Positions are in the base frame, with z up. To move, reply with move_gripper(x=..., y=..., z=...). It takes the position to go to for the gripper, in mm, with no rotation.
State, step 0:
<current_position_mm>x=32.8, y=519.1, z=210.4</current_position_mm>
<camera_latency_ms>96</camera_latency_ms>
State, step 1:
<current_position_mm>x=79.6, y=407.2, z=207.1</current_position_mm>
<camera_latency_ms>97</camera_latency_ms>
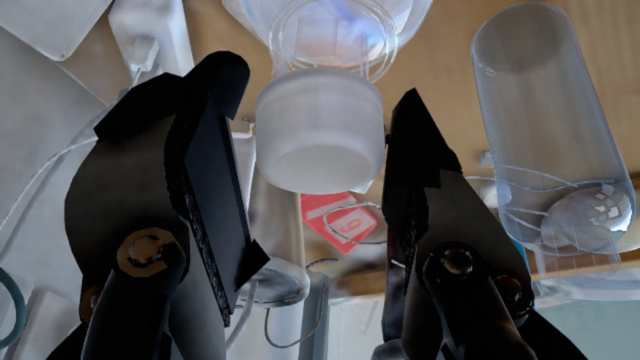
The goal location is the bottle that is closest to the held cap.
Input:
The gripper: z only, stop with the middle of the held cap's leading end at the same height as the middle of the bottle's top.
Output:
move_gripper(x=79.6, y=407.2, z=201.3)
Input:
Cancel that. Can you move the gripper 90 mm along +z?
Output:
move_gripper(x=79.6, y=407.2, z=297.1)
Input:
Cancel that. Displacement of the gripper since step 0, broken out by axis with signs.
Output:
x=46.8, y=-111.9, z=-3.3
